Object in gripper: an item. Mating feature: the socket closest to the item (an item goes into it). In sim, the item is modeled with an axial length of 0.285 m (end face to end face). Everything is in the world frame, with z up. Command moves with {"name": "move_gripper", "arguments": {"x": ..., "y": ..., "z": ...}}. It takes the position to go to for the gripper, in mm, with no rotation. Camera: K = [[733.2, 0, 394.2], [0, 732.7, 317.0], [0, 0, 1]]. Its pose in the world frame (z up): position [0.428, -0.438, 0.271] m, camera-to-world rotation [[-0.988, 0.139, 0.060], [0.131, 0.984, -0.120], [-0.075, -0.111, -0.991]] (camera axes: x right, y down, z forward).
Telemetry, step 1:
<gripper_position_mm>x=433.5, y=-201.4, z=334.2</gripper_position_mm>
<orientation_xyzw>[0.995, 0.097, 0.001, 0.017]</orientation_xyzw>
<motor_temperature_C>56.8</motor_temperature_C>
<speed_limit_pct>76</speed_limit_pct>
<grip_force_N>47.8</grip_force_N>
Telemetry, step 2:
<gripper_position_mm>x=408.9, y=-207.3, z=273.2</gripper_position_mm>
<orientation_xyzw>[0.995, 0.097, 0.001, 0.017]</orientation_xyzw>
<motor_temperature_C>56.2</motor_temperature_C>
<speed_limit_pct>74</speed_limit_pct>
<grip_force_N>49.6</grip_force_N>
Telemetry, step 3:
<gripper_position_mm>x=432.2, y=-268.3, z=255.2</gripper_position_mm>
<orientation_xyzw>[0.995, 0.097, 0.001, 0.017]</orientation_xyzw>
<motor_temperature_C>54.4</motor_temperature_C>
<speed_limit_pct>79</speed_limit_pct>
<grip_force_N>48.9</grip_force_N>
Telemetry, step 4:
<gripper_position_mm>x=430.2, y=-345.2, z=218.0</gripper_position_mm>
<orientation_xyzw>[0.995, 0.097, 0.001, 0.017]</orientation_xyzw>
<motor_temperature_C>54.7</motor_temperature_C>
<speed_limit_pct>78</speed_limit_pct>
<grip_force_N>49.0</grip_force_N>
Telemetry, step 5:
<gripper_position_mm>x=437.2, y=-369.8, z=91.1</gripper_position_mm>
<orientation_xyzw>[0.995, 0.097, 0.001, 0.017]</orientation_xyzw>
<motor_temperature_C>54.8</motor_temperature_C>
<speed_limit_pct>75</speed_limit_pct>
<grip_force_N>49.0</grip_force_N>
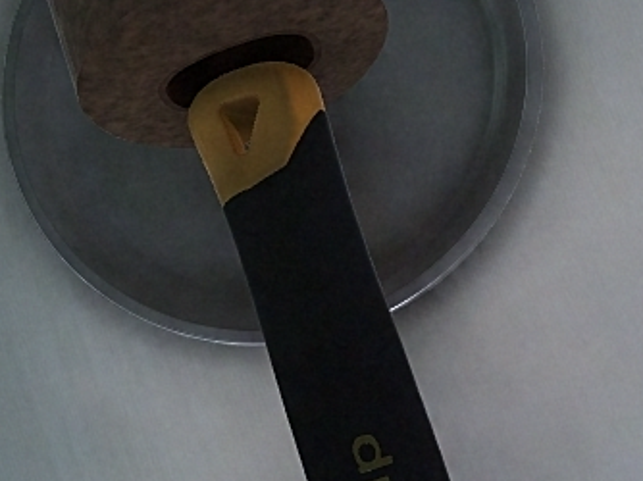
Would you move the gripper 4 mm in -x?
{"name": "move_gripper", "arguments": {"x": 433.2, "y": -369.8, "z": 91.1}}
